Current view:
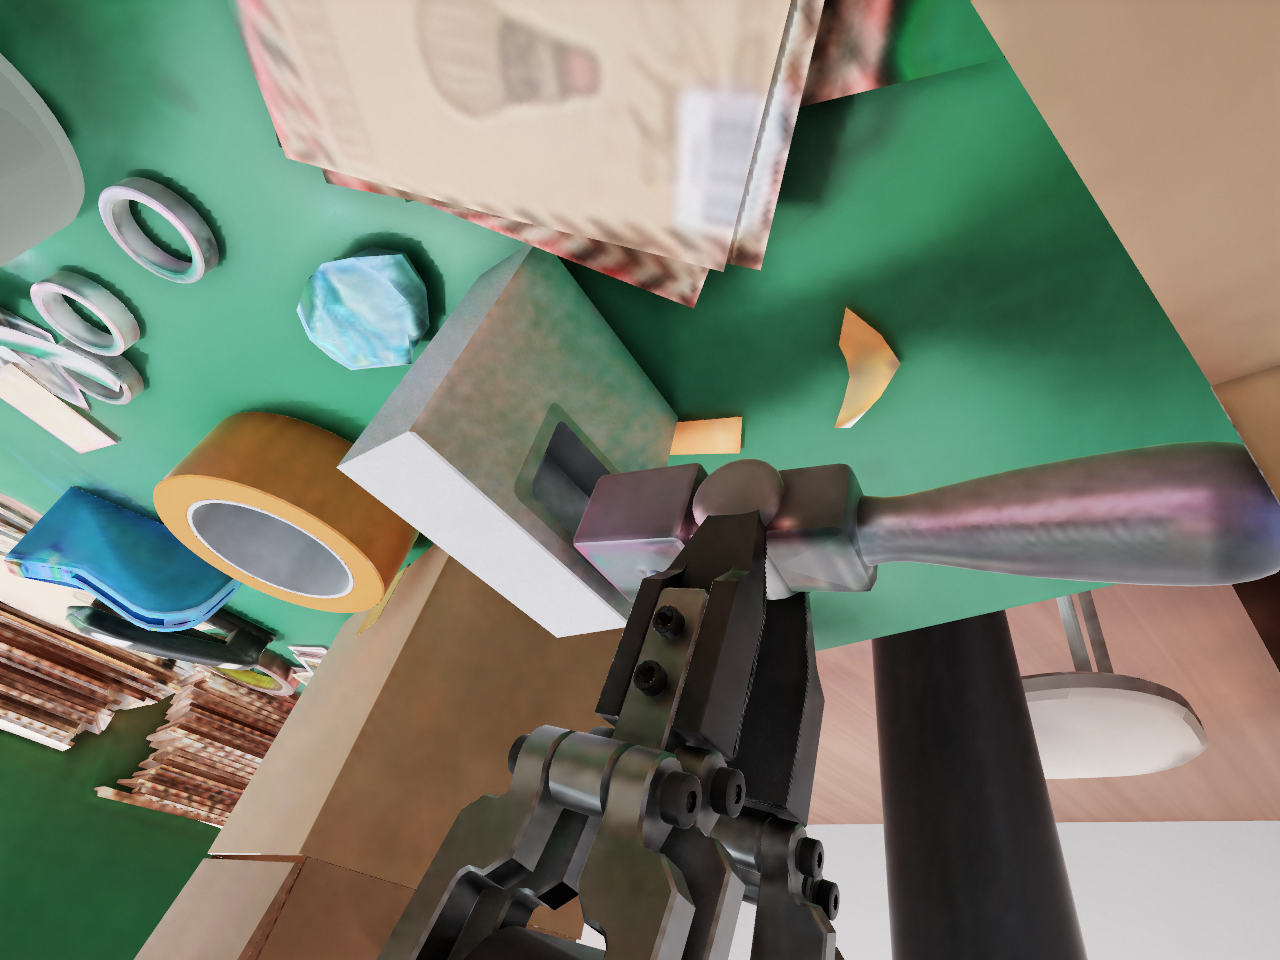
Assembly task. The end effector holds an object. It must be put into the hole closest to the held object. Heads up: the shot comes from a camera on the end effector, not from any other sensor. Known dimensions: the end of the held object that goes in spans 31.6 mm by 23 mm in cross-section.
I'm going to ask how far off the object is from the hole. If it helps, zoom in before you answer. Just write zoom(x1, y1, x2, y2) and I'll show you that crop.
zoom(360, 70, 1120, 830)
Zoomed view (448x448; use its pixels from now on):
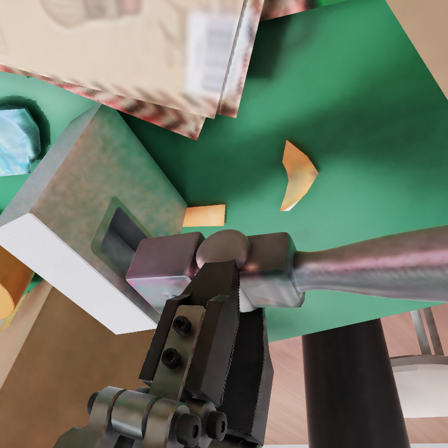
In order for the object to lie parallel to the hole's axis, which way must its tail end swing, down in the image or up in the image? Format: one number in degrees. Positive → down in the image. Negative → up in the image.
-9
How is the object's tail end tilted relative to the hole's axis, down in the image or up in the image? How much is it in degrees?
Down, 9°
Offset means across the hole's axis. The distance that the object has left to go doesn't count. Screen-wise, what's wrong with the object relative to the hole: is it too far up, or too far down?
It's too far down on the screen.
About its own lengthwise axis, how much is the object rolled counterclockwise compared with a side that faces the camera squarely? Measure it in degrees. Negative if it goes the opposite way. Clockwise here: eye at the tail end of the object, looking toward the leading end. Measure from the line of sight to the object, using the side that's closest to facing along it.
-36
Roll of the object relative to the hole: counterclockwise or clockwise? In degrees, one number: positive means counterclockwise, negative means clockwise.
2
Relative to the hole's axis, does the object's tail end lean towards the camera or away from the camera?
Towards
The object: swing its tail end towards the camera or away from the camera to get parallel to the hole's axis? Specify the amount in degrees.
Away, 2°
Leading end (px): (149, 277)
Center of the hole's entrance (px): (133, 251)
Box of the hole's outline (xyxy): [98, 204, 161, 297]
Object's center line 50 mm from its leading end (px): (253, 271)
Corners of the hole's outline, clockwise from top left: (117, 204), (161, 252), (149, 297), (98, 249)
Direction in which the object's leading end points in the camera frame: [-0.83, 0.10, 0.55]
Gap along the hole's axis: 5.6 mm
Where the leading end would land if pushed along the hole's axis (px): (140, 280)
